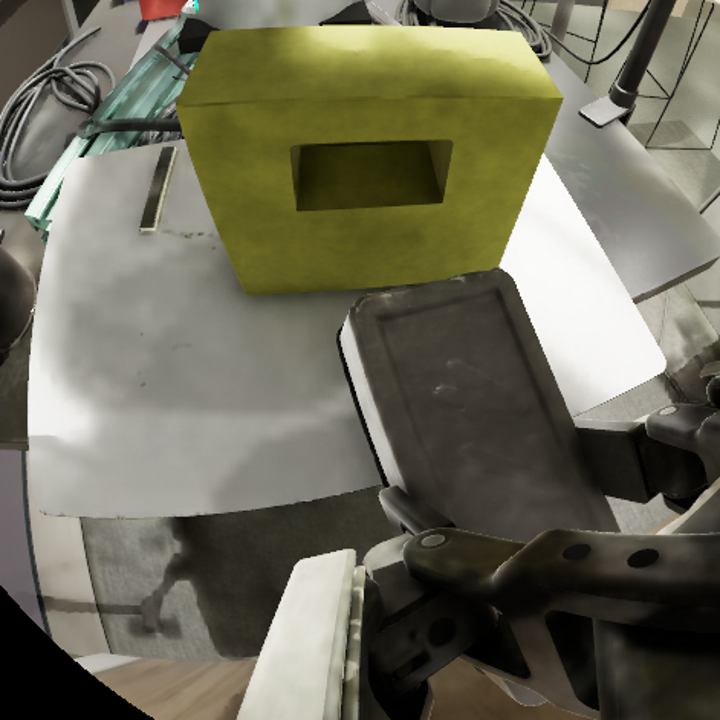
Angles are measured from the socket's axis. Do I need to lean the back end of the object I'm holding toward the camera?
Yes.

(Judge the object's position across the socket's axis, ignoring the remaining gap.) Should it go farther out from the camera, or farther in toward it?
Farther in toward the camera, 14 mm.

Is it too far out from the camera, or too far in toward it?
Too far out from the camera, 14 mm.

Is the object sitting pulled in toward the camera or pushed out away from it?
Pushed out away from the camera, 14 mm.

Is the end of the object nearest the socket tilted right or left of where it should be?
left

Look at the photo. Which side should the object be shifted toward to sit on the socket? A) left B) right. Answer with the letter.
A

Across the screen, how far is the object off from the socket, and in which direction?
8 mm to the right
